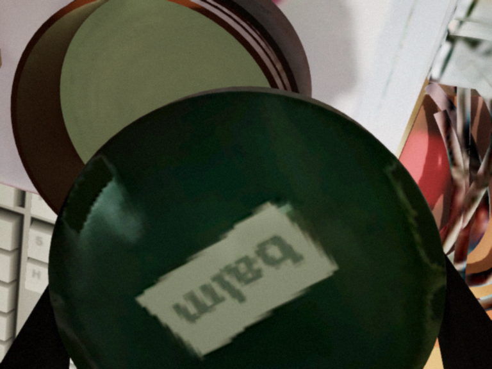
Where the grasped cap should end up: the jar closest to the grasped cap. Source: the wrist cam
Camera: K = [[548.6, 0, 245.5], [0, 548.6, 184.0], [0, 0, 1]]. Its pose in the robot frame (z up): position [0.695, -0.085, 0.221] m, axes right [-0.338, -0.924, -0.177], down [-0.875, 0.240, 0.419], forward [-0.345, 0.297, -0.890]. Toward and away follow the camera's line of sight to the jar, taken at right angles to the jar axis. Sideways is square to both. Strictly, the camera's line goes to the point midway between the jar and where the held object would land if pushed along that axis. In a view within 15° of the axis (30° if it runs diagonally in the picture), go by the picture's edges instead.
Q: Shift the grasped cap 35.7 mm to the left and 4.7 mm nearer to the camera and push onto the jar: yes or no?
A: No. Tilt the grasped cap's back end 13° further from the camera, pivoting on its leading end. Then make that move, and guide it straight on.

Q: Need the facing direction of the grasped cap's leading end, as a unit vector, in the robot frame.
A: [-0.15, 0.17, -0.97]

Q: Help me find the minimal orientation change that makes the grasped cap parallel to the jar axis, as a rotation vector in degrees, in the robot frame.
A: [-10, -9, 0]

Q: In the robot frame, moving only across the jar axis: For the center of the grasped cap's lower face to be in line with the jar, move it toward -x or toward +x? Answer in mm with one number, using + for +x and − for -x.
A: +30.0

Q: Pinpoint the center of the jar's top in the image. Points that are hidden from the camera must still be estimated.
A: x=146, y=141

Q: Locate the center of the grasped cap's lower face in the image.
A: x=247, y=265

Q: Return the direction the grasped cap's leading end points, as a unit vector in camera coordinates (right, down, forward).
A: [0.06, -0.24, 0.97]

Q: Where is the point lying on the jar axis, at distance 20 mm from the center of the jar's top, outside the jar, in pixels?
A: x=115, y=174

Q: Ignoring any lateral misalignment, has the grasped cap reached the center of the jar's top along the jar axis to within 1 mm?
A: no

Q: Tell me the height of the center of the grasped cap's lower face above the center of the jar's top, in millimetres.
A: 18.3 mm

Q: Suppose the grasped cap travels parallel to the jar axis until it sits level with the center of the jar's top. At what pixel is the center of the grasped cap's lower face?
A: x=259, y=226

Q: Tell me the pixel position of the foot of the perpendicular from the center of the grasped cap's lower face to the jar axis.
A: x=118, y=171

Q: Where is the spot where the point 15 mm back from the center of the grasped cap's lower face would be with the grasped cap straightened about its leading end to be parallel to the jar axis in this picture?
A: x=234, y=305
